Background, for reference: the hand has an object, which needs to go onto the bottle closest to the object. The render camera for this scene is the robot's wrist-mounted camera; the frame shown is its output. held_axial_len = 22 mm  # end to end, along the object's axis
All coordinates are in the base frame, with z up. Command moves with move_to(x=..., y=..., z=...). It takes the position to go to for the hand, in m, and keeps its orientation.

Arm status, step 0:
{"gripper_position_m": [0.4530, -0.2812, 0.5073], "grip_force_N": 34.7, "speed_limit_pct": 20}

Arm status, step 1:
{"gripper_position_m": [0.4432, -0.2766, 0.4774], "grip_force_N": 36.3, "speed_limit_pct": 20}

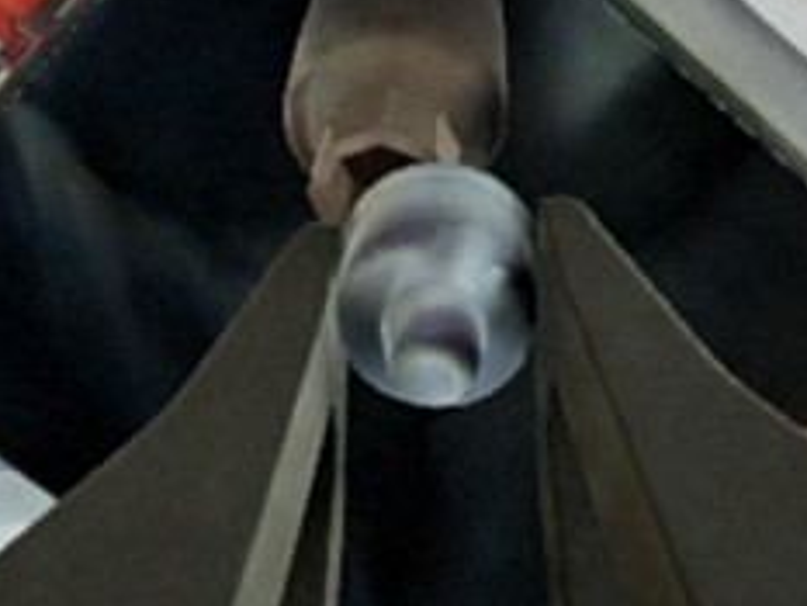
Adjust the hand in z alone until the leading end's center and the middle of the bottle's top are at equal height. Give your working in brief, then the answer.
Now at [0.4432, -0.2766, 0.4774]
Move by [0.0000, 0.0000, -0.0058]
x: 0.4432 + 0.0000 = 0.4432
y: -0.2766 + 0.0000 = -0.2766
z: 0.4774 - 0.0058 = 0.4716
=> move_to(x=0.4432, y=-0.2766, z=0.4716)
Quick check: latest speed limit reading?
20%
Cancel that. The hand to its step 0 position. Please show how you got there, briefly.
Now at [0.4432, -0.2766, 0.4774]
Move by [0.0098, -0.0046, 0.0299]
x: 0.4432 + 0.0098 = 0.4530
y: -0.2766 - 0.0046 = -0.2812
z: 0.4774 + 0.0299 = 0.5073
=> move_to(x=0.4530, y=-0.2812, z=0.5073)
